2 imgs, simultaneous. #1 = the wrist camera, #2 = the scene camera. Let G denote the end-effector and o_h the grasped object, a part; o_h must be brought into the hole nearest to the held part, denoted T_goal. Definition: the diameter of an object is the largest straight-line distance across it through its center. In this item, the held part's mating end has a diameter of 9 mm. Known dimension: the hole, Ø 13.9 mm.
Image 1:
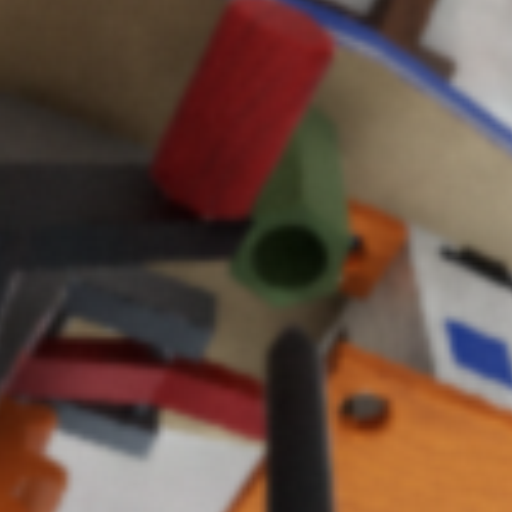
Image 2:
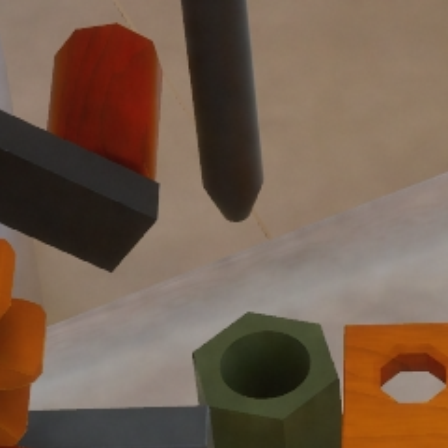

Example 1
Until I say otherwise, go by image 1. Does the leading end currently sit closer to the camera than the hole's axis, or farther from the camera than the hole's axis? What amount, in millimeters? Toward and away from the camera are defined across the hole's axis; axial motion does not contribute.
closer, 4.6 mm
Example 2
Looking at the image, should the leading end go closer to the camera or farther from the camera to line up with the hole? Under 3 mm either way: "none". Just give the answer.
farther
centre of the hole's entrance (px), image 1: [289, 258]
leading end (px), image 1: [292, 333]
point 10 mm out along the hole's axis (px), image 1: [290, 289]
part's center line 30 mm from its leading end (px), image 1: [298, 470]
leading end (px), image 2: [236, 213]
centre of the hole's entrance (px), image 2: [265, 364]
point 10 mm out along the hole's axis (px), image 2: [260, 319]
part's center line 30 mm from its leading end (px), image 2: [220, 60]
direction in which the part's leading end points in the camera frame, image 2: [0.07, 0.69, 0.72]
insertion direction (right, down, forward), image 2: [0.08, 0.68, 0.73]
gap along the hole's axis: 28.6 mm
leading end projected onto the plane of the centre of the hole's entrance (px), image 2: [251, 345]
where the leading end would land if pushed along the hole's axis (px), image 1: [288, 236]
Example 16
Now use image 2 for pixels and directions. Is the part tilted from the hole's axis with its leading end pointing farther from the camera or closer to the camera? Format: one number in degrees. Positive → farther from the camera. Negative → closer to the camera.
0
